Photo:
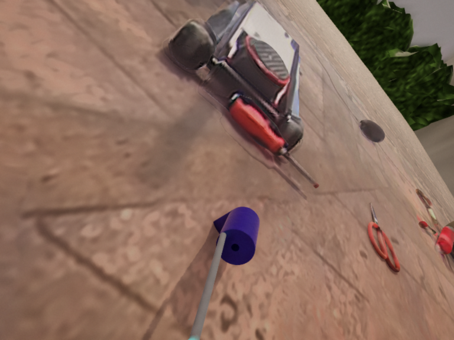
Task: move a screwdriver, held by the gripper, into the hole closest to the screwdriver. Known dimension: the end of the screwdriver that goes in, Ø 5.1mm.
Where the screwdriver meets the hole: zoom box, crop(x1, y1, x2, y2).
crop(180, 170, 280, 270)
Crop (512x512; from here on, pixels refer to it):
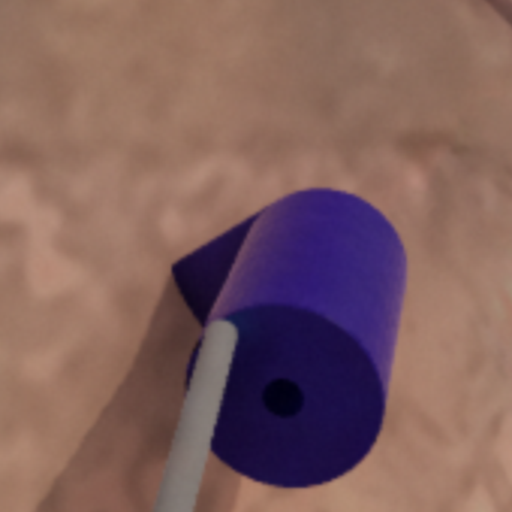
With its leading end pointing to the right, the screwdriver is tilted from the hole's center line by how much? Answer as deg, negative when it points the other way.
-5
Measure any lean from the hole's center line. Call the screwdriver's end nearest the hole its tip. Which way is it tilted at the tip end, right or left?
left
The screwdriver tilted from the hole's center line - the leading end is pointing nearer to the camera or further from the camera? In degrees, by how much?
4° nearer
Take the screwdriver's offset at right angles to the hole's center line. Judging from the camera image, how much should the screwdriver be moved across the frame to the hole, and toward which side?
13.0 mm toward the right
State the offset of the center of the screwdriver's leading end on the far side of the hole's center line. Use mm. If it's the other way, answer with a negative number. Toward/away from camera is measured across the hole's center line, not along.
-8.3
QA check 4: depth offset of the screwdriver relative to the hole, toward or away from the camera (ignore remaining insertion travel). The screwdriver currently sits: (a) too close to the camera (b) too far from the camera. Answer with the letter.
a
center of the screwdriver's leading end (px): (221,333)
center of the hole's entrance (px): (283,398)
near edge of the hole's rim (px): (289,380)
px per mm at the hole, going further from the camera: 5.4
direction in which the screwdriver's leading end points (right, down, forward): [0.14, -0.31, 0.94]
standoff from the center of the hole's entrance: 2.8 mm
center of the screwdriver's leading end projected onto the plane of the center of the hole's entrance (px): (225,325)
